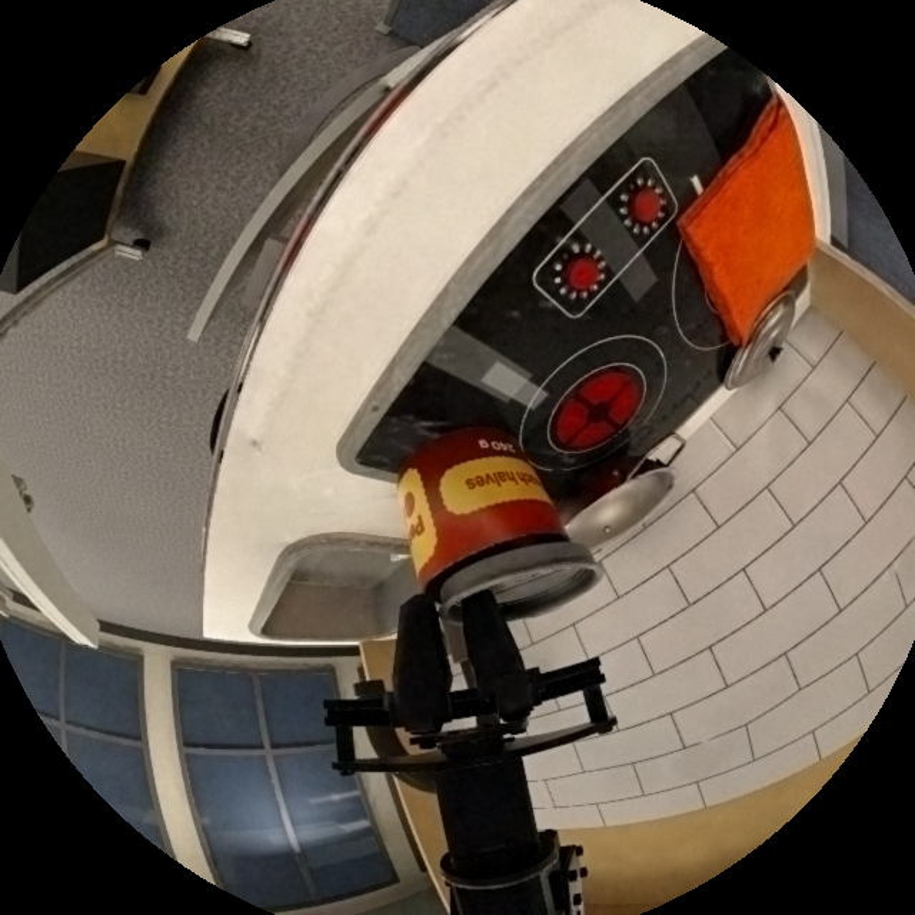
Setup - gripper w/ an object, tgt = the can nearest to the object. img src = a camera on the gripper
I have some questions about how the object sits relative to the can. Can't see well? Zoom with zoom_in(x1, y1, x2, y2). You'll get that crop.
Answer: zoom_in(380, 370, 690, 680)
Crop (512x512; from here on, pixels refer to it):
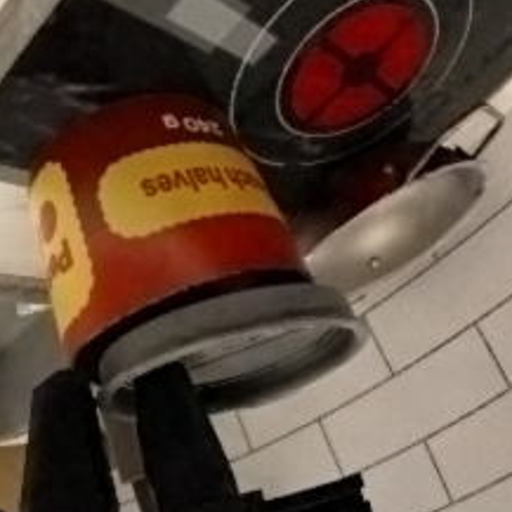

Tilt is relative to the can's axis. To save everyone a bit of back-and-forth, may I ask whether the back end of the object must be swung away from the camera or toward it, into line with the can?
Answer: Away

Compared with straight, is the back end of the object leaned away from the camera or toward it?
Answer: Toward the camera
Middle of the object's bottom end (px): [226, 342]
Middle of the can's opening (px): [196, 336]
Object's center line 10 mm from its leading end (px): [236, 380]
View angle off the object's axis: 72 deg
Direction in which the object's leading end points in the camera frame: [-0.16, -0.74, 0.65]
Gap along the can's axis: 5.4 mm
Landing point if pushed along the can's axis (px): [218, 323]
